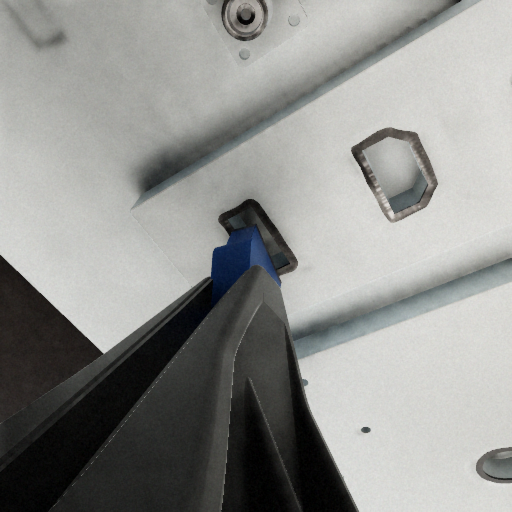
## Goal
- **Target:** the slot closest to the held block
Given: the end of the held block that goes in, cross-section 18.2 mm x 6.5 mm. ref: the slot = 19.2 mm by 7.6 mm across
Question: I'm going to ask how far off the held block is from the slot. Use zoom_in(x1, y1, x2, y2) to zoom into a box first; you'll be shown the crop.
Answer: zoom_in(190, 180, 330, 320)
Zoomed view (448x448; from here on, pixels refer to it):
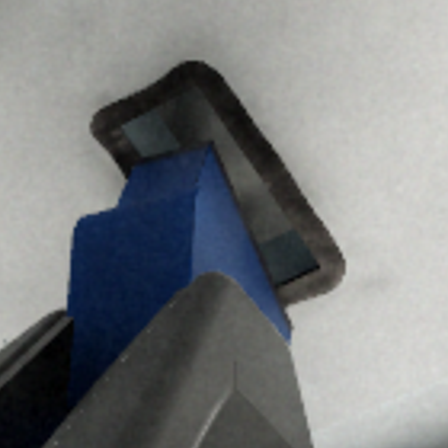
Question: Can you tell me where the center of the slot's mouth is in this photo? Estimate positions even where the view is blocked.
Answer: (222, 199)
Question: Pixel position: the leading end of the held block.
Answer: (216, 246)
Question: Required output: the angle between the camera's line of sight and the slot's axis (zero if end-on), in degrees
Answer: 31 deg
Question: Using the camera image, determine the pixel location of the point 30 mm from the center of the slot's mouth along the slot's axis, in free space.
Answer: (179, 446)
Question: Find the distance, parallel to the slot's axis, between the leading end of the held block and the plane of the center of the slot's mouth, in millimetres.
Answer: 3.0 mm
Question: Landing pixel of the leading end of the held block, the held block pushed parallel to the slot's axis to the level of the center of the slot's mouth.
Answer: (220, 226)
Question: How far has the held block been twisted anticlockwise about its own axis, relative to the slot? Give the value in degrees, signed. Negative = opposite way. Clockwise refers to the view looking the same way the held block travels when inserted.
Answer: -10
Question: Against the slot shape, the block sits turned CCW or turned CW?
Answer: CW
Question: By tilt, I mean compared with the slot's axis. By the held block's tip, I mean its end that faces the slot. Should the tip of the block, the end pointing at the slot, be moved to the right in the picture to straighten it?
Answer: No
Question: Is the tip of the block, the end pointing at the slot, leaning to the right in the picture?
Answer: Yes
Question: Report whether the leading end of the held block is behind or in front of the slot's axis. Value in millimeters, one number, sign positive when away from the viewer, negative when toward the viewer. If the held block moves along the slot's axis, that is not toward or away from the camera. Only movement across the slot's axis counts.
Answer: 2.6
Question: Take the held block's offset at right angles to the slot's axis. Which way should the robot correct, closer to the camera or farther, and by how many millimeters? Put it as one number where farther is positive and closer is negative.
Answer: -2.6 mm
